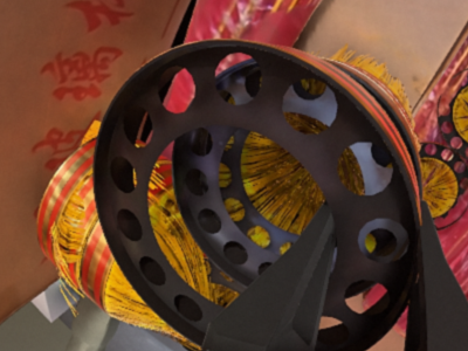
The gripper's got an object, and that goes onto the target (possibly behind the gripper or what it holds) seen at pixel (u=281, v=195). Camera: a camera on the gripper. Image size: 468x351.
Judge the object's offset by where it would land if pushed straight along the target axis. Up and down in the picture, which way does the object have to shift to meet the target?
Down
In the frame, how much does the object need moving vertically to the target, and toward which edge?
3 mm, toward the bottom edge
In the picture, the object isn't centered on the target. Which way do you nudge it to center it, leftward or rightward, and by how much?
Rightward, 4 mm
